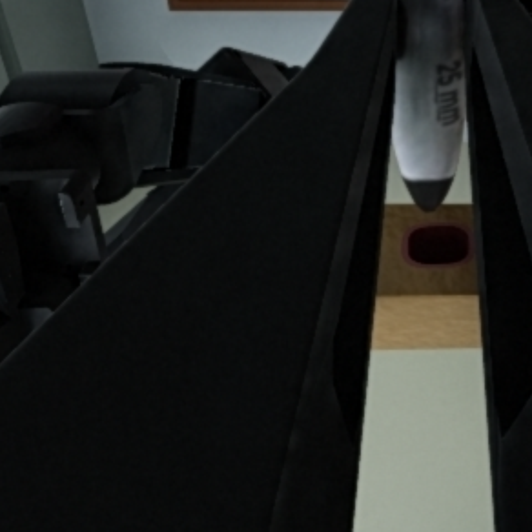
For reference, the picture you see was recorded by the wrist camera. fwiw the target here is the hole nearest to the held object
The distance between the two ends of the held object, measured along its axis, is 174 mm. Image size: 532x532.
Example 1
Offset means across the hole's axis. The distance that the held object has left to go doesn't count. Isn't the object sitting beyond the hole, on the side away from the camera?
Yes

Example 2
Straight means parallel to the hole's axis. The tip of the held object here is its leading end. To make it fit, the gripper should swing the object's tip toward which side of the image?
Left

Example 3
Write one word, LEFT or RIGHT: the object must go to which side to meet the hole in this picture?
RIGHT
